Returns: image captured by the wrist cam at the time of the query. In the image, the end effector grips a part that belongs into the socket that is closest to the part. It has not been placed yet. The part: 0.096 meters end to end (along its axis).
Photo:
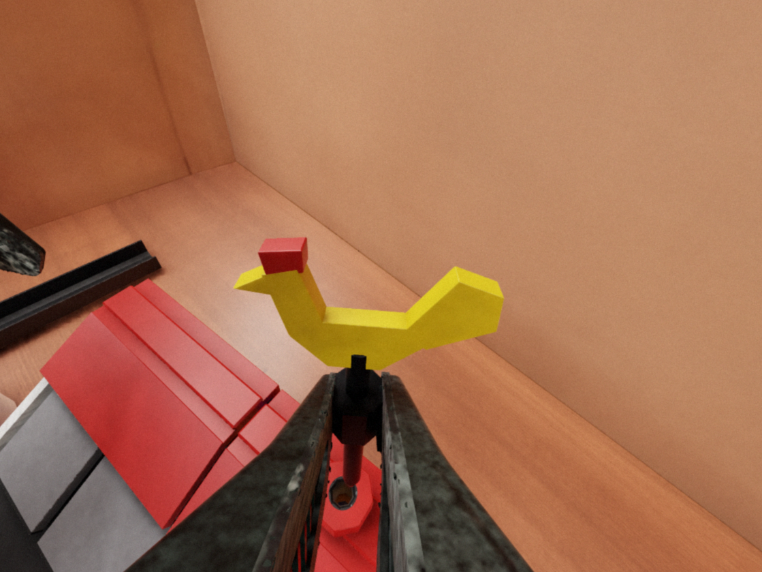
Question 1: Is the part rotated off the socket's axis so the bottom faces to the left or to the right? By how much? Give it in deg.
0°
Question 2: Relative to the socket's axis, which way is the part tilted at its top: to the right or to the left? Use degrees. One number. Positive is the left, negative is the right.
0
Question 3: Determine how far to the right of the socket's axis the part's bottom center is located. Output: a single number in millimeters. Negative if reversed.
2.9
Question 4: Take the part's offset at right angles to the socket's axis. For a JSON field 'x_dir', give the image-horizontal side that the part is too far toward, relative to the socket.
right
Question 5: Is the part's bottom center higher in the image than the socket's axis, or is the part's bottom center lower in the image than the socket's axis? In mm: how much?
Lower, 0.6 mm
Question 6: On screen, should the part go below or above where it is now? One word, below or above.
above
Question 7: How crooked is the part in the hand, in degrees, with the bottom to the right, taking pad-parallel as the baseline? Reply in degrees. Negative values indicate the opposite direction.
0
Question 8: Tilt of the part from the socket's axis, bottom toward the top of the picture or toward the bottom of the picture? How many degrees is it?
Down, 9°
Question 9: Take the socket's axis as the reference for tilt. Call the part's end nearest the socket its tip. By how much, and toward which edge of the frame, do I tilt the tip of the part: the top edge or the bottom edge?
9° toward the top edge
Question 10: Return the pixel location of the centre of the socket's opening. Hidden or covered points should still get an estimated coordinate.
(342, 492)
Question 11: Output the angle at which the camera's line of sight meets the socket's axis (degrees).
11°
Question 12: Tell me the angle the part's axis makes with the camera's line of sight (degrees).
21°
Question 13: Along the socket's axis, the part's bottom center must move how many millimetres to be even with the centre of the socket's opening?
Unclear from nearly end-on: probably 8 to 25 mm. A look from the side would help.
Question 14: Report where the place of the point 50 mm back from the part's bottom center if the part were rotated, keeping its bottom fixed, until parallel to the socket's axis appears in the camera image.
(354, 431)
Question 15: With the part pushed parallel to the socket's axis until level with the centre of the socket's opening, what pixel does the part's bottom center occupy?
(350, 494)
